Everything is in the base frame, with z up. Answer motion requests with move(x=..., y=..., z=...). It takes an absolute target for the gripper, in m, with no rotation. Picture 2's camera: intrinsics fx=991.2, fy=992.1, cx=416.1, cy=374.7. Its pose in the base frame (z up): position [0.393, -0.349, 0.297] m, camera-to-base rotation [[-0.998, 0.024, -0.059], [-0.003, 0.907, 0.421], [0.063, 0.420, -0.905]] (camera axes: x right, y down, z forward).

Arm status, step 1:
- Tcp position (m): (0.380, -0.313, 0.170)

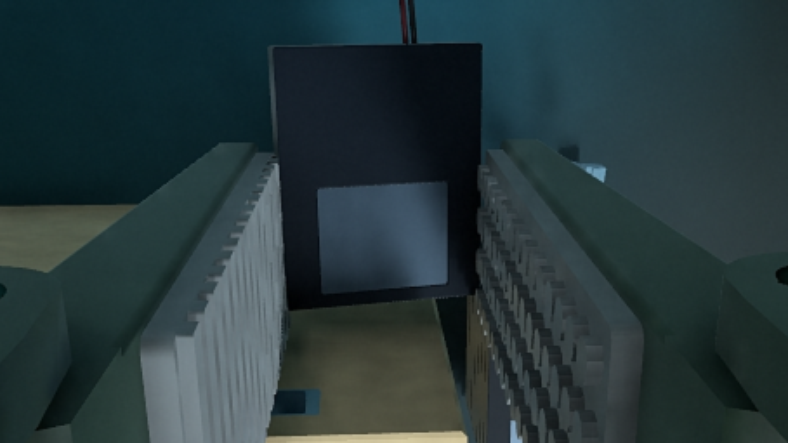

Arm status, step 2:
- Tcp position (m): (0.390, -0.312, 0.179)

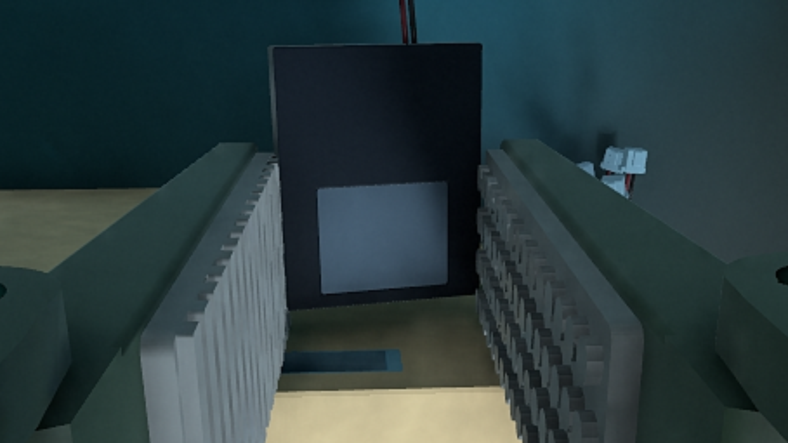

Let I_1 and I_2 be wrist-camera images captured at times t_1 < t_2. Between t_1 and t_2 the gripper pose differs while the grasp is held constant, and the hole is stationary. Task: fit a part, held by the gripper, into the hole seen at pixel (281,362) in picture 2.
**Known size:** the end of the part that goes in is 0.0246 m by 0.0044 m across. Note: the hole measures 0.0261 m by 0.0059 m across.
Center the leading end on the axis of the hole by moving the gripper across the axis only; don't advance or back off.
move(x=0.403, y=-0.312, z=0.186)
